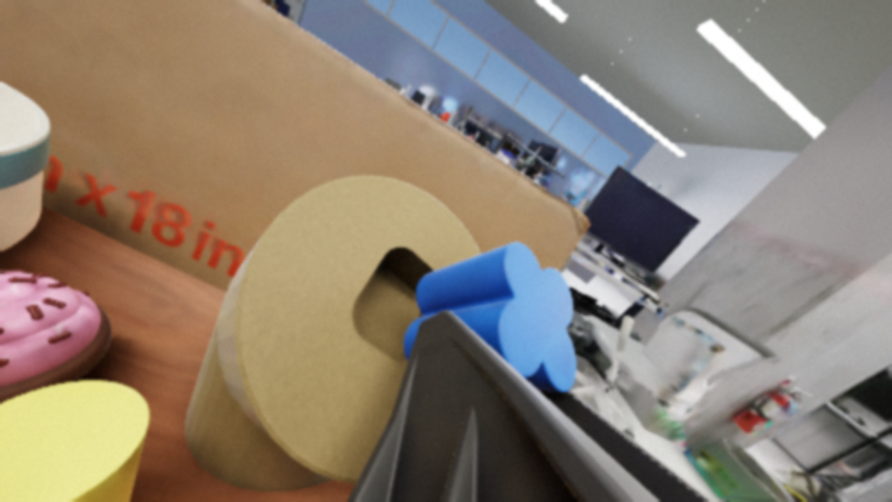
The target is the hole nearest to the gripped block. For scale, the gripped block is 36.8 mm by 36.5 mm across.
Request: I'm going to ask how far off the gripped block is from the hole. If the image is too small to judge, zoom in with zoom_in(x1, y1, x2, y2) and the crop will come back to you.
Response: zoom_in(280, 190, 580, 490)
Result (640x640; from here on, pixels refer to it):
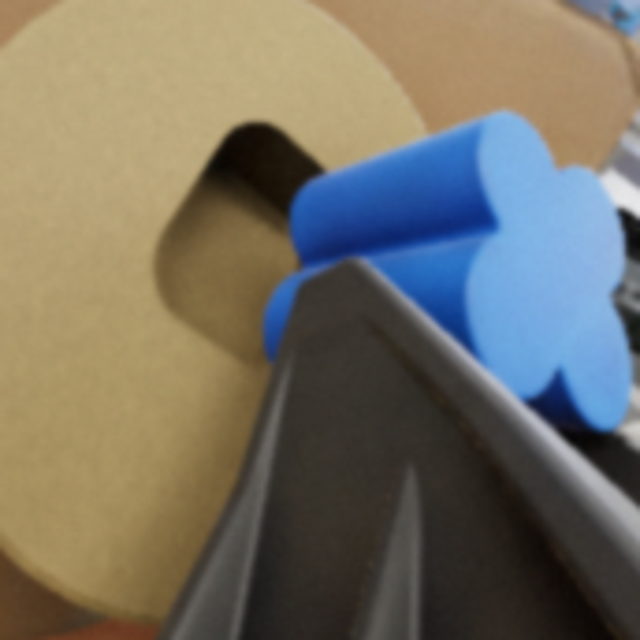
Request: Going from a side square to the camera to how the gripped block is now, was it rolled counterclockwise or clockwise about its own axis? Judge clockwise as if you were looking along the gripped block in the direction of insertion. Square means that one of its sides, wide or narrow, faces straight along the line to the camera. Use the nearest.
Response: Clockwise
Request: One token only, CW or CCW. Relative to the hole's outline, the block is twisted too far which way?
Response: CCW
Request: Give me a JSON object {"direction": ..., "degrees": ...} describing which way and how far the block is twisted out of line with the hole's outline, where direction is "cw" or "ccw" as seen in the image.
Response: {"direction": "ccw", "degrees": 14}
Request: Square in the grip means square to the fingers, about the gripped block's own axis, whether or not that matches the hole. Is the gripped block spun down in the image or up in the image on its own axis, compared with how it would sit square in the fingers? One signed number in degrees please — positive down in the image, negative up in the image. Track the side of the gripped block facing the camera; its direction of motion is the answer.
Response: 5
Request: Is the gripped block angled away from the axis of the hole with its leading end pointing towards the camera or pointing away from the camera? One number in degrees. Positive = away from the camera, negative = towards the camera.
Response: 1
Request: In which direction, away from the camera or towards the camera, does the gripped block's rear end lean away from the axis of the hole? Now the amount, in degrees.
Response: 1° towards
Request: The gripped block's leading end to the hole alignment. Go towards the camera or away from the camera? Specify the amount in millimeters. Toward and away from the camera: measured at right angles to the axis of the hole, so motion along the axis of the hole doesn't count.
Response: 12.6 mm towards
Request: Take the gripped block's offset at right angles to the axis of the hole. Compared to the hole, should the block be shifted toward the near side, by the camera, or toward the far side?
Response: Toward the near side, 12.6 mm.
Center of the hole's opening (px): (278, 248)
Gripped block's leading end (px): (359, 292)
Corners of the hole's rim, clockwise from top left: (248, 99), (383, 222), (310, 409), (126, 286)
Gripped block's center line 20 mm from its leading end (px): (445, 281)
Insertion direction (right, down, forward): [-0.67, 0.26, 0.69]
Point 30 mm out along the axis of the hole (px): (405, 222)
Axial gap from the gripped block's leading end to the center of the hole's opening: 5.3 mm
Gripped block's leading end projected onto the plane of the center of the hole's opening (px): (339, 294)
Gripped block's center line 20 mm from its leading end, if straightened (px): (446, 284)
